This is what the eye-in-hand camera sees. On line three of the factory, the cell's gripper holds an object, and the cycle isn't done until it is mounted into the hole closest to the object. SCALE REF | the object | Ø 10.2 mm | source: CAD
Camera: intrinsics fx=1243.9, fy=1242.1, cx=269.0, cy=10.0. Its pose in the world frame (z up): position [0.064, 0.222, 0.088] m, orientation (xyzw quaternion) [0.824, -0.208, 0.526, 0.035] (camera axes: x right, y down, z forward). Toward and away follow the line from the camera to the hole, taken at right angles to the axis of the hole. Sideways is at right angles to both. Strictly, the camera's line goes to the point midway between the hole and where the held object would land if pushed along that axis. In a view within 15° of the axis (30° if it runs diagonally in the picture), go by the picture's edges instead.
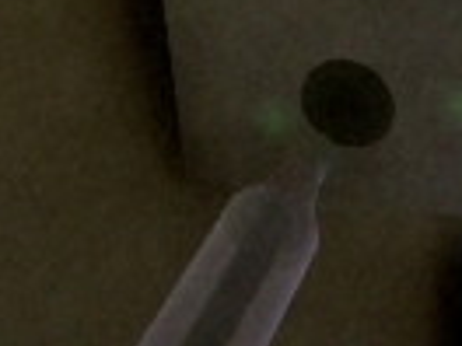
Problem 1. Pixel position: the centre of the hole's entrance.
(346, 104)

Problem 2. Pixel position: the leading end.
(314, 151)

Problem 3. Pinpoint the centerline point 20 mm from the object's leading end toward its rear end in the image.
(259, 249)

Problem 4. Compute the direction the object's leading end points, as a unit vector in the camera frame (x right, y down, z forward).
[0.31, -0.40, 0.86]

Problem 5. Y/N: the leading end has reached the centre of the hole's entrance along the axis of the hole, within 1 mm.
No

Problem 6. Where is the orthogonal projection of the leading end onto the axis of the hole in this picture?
(312, 153)

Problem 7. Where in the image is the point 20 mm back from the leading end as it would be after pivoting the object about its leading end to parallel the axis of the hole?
(249, 245)

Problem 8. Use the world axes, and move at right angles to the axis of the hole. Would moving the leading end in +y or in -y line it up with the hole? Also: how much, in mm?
0.3 mm -y

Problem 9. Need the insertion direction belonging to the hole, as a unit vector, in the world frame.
[1.00, 0.00, 0.00]

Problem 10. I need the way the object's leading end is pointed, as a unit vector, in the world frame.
[1.00, 0.03, -0.04]

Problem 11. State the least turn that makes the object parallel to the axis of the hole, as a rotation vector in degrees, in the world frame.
[0, -2, -2]

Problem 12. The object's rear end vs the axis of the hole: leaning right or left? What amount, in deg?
3 deg right

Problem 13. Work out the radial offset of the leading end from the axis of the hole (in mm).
0.5
